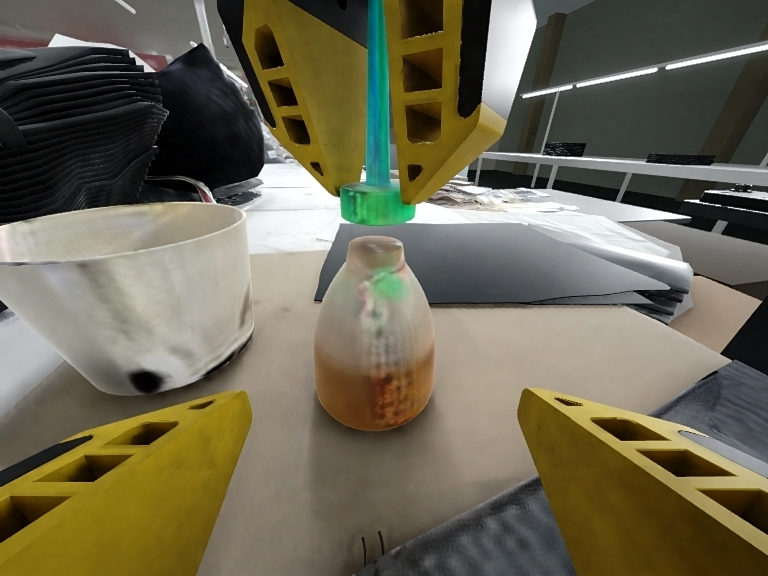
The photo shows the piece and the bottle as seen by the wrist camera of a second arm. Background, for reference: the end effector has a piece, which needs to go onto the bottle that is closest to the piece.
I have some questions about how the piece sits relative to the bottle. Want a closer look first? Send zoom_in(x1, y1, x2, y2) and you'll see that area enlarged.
zoom_in(140, 0, 550, 410)
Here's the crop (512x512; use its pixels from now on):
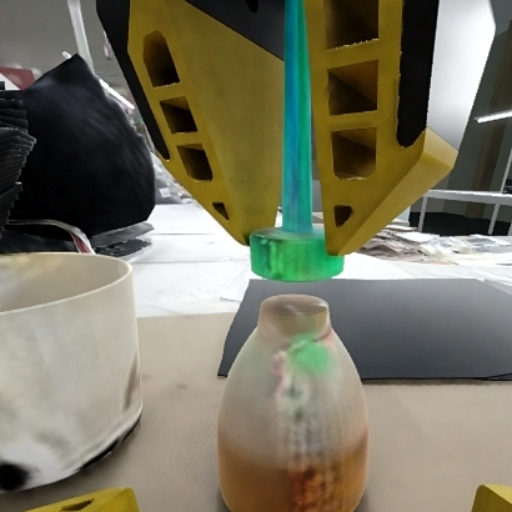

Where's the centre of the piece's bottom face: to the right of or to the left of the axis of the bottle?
right

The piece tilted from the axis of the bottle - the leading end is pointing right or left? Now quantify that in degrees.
right, 1.3 deg

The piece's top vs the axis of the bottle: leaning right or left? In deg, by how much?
left, 1.3 deg
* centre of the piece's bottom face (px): x=297, y=269
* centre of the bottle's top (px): x=294, y=304
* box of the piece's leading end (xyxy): [251, 259, 343, 283]
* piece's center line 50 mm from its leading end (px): x=295, y=85
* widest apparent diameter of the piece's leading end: 93 px
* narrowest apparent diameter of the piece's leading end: 24 px
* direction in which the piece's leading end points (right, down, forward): [0.00, 0.87, 0.49]
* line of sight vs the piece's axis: 75.7 deg
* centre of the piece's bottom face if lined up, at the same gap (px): x=294, y=270
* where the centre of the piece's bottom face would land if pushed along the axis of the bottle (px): x=297, y=303
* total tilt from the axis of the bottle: 1.5 deg
